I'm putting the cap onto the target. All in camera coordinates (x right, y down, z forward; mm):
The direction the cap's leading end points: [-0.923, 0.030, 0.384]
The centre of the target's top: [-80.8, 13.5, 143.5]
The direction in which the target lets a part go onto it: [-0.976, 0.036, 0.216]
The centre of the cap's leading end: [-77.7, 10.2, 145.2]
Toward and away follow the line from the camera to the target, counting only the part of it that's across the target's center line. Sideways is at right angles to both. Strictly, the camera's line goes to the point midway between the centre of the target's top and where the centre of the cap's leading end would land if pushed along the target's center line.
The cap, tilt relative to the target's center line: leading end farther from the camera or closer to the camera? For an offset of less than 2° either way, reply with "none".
Farther

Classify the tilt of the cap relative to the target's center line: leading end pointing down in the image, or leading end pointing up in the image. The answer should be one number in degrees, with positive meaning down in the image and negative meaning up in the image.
-1.0

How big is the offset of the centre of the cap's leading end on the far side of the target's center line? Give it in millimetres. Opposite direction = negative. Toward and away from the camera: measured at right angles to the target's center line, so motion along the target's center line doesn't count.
+2

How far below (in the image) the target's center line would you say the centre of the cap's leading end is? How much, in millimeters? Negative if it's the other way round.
-3
